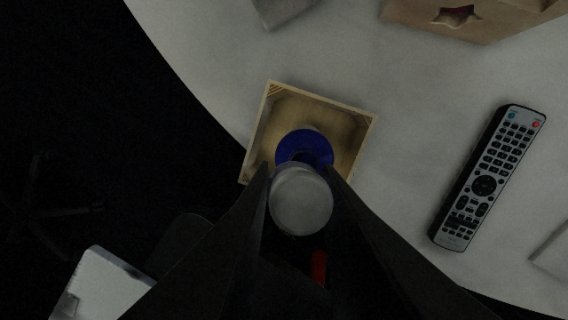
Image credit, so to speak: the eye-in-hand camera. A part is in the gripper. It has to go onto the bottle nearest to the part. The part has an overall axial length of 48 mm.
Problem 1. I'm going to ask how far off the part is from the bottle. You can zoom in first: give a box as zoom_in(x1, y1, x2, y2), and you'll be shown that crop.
zoom_in(210, 120, 360, 270)
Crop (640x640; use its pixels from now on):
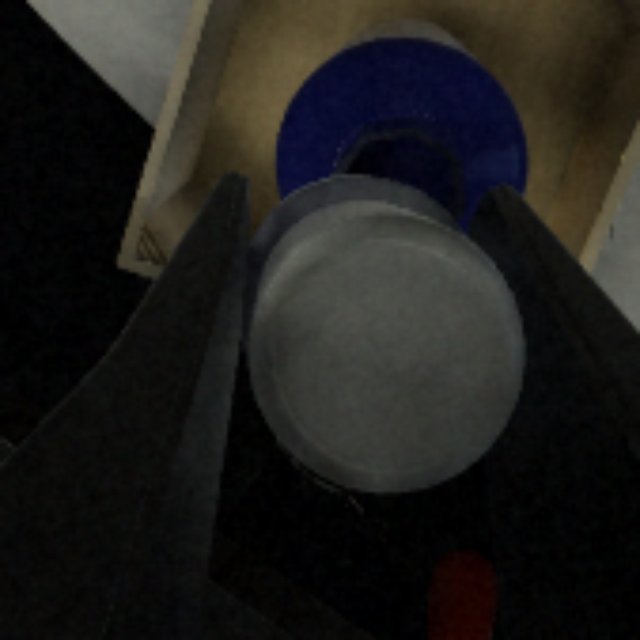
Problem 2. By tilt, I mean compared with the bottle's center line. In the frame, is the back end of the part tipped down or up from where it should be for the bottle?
up
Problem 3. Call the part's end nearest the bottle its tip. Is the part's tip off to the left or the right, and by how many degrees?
The left, 7.4°
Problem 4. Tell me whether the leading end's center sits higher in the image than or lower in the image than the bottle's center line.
lower
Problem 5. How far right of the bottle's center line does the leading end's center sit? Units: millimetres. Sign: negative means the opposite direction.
-5.9
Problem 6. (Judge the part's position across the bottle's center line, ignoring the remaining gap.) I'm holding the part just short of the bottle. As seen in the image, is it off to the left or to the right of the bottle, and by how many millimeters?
To the left, 5.9 mm
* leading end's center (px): (351, 284)
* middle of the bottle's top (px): (398, 193)
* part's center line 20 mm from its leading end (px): (364, 306)
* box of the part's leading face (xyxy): [243, 175, 458, 394]
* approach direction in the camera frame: [0.10, -0.19, 0.98]
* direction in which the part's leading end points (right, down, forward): [-0.03, 0.01, 1.00]
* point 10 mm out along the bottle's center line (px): (398, 207)
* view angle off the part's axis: 8.1 degrees
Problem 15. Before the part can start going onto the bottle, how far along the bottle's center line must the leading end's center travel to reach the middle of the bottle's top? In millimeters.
Can't tell exactly when looking along the axis: probably 33 to 50 mm. A look from the side would settle it.
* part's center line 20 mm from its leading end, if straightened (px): (340, 342)
